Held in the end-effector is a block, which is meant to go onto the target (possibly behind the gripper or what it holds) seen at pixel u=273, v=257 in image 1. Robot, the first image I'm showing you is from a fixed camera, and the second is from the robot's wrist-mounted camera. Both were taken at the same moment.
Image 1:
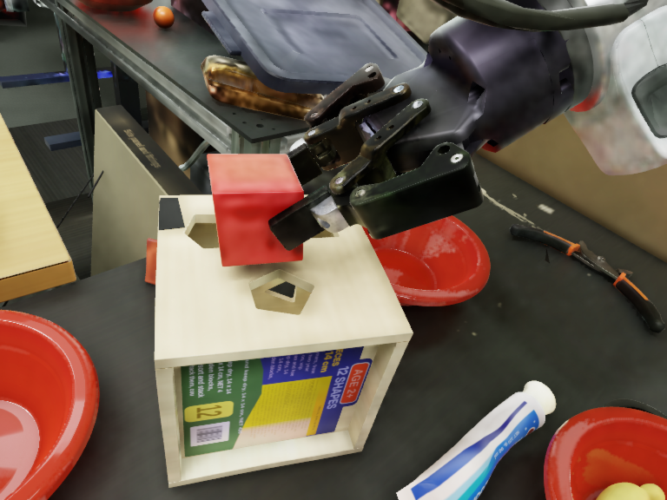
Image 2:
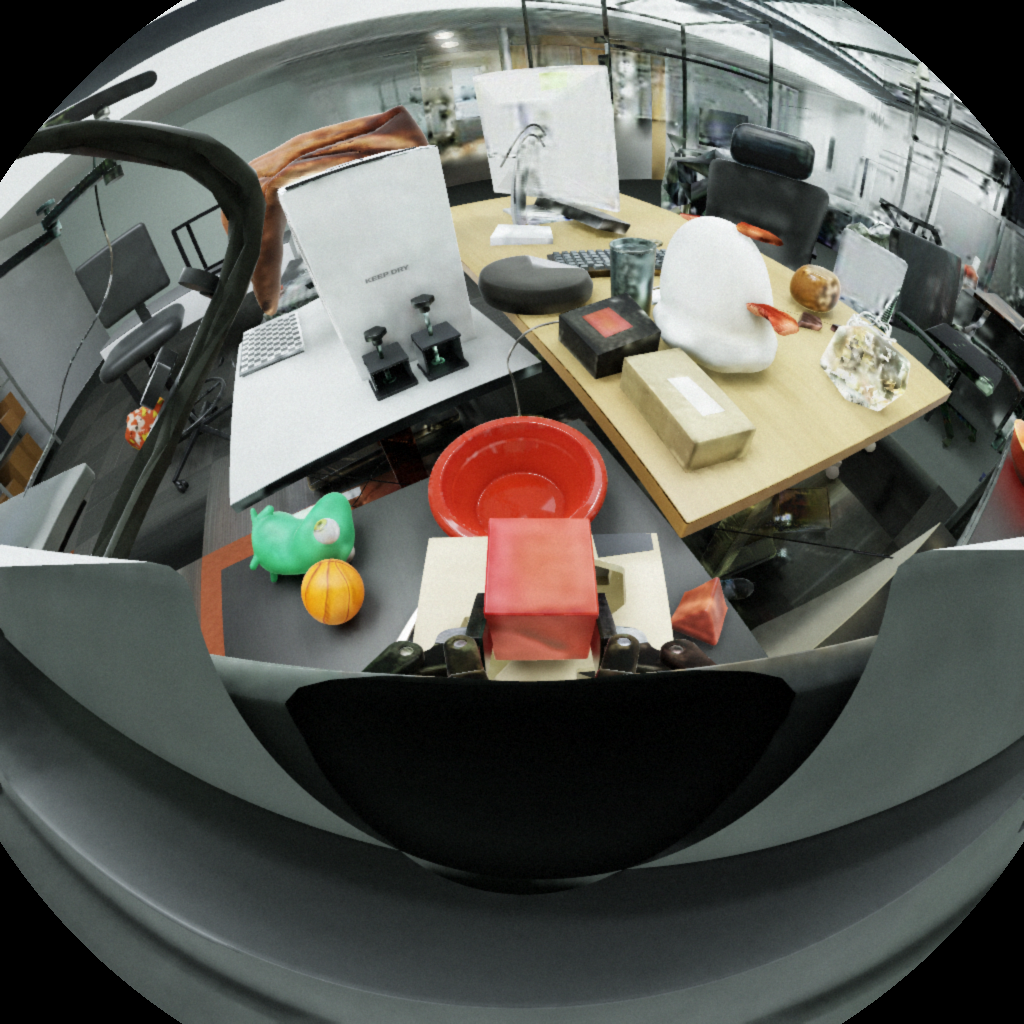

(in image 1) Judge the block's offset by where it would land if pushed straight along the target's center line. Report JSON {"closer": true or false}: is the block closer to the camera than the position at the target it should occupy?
{"closer": true}

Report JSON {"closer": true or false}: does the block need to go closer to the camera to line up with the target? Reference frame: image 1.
{"closer": false}

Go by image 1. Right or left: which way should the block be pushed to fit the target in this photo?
It should be pushed to the right.

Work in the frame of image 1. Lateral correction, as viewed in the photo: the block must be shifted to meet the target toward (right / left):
Right

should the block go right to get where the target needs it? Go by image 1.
yes
